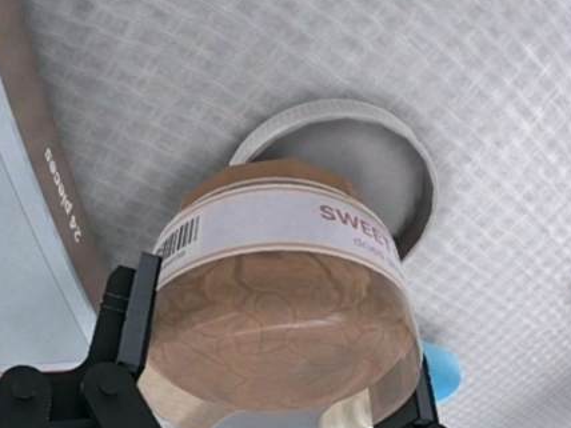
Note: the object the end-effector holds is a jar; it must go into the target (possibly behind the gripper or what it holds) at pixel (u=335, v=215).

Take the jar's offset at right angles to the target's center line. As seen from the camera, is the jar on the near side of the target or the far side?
far
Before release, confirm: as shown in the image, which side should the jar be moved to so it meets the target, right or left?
Right
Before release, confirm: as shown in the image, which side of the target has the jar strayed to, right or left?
Left
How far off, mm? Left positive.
24.8 mm
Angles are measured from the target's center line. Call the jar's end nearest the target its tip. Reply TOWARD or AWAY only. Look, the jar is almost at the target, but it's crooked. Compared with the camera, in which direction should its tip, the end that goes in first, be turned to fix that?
AWAY
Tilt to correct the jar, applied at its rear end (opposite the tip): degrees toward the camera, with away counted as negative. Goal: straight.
4°
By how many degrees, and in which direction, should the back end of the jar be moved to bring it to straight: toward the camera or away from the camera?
4°, toward the camera
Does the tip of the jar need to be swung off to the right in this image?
No.
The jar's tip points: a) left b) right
b
